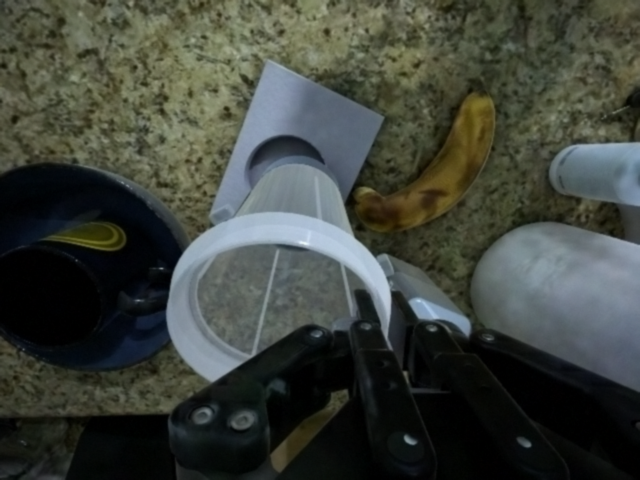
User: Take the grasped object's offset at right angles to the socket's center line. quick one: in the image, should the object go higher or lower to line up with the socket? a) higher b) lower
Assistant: a

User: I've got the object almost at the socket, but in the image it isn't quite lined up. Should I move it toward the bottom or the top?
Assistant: top

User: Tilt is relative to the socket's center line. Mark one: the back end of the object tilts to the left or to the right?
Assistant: left

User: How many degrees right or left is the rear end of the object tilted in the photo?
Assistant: 2° left.

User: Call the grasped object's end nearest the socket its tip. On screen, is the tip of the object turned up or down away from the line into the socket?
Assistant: up

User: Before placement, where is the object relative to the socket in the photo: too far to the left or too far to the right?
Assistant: It's too far to the right.
